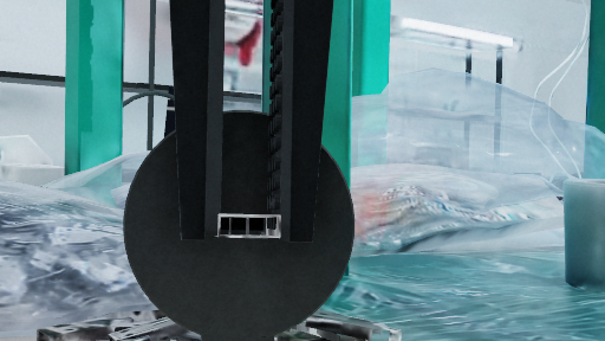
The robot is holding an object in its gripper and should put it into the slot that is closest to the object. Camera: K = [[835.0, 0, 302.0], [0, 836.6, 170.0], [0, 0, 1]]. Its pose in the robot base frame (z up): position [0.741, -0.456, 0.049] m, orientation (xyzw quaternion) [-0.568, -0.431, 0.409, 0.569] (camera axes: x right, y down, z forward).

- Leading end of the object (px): (238, 227)
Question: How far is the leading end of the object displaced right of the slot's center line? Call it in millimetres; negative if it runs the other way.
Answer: -0.5
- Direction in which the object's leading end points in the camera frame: [-0.14, 0.07, 0.99]
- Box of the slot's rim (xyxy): [212, 213, 268, 238]
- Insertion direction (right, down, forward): [-0.10, -0.02, 1.00]
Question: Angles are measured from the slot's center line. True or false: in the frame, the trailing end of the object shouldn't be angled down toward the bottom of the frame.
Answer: False
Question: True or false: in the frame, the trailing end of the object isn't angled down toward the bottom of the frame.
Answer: True
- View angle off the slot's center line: 5 degrees
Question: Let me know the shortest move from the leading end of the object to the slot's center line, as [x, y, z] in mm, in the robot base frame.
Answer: [0.1, 0.5, 0.0]
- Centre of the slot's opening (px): (240, 226)
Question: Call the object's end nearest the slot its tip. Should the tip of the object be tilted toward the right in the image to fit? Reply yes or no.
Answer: yes
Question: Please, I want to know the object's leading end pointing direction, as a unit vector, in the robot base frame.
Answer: [-0.98, 0.16, -0.09]
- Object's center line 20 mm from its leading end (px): (244, 226)
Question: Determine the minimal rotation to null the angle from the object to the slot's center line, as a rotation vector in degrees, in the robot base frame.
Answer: [1, 5, -2]
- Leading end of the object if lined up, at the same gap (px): (240, 226)
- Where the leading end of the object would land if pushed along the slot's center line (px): (238, 226)
